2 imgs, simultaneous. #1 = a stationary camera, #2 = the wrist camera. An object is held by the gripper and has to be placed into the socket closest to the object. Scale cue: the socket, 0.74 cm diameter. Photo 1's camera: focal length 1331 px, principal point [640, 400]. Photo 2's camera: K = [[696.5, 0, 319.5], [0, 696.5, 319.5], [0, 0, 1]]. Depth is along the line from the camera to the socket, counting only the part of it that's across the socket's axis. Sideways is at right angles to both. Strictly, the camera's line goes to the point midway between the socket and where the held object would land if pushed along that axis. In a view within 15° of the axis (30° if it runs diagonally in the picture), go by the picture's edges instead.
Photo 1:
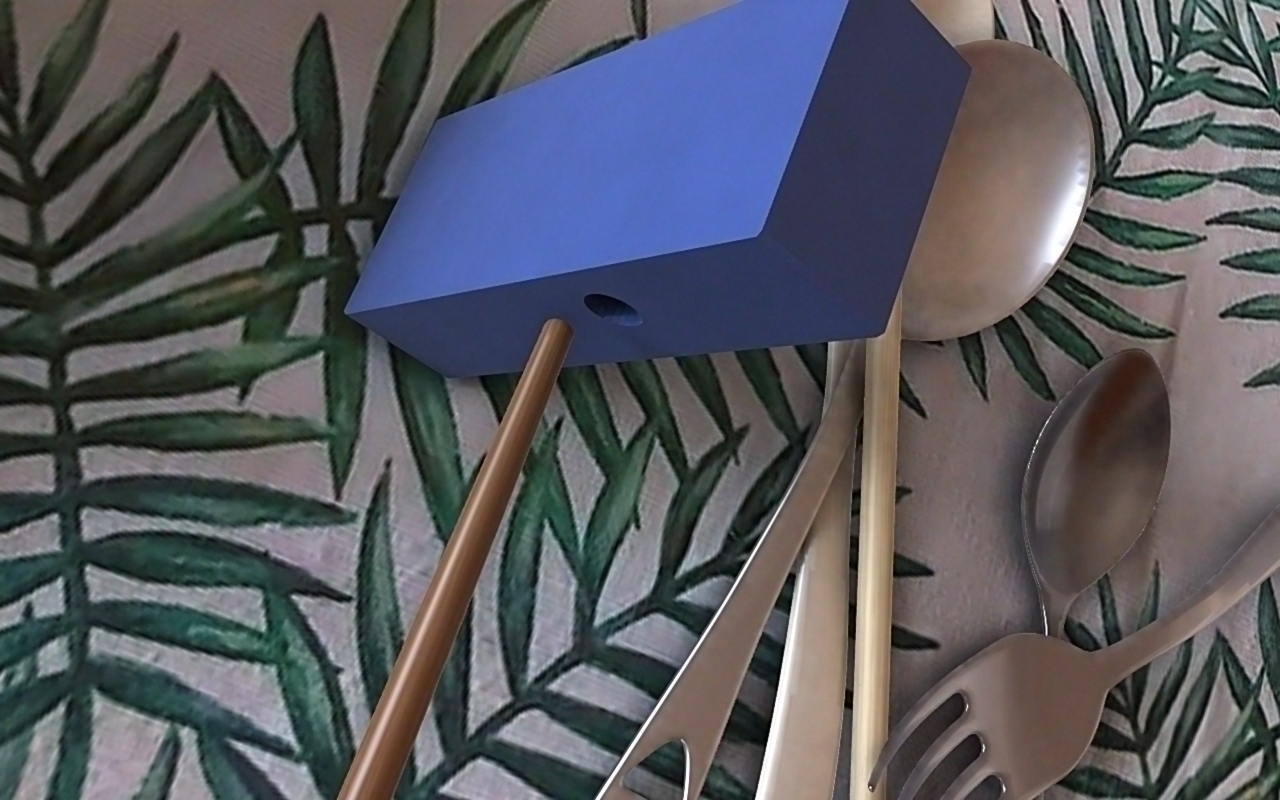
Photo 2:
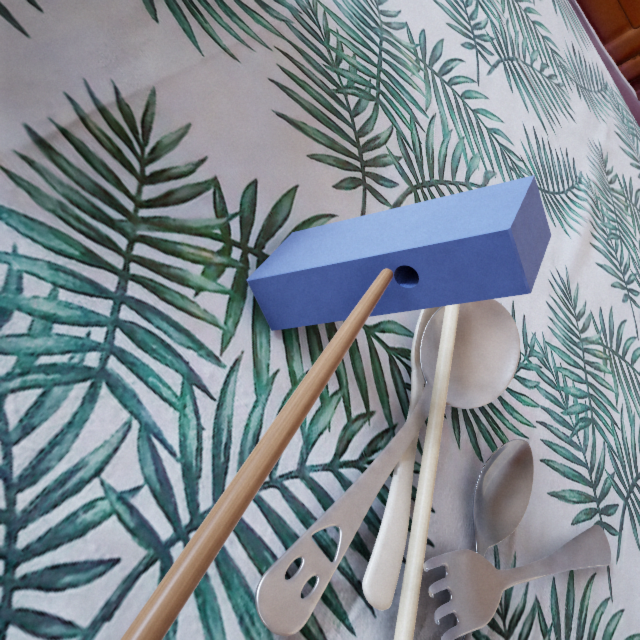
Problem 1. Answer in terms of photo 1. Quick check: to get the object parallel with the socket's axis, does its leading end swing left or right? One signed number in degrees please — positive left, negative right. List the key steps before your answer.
Leading end at [562, 322]
50 mm back along its center line: [391, 734]
If it were straight, that would be at [388, 732]
The difference has a component of 3.4 px right
At about 9.51 px/mm, that's 3.4 / 9.51 = 0.4 mm
Its back end leans asin(0.4 / 50) = 0° that way
Answer: 0
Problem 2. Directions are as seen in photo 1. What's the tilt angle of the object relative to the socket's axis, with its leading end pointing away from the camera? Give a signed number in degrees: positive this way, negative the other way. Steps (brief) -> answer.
If it were straight, the object would be seen about 69° from end-on
It's seen about 71° from end-on
Its back end leans 71 - 69 = 2° away from the camera, so its leading end points toward the camera
Answer: -2
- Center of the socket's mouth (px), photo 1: [612, 310]
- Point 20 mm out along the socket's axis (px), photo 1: [550, 461]
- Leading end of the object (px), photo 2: [388, 272]
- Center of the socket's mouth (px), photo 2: [406, 276]
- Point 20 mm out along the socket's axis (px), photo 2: [382, 314]
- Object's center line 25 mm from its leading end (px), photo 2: [354, 322]
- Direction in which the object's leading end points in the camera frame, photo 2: [0.41, -0.56, 0.72]
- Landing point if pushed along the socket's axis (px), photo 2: [392, 265]
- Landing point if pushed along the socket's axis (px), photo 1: [574, 294]
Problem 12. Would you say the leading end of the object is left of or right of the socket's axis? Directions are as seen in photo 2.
Left
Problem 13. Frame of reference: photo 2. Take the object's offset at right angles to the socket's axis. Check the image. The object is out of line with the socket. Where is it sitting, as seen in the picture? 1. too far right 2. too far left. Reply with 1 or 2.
2
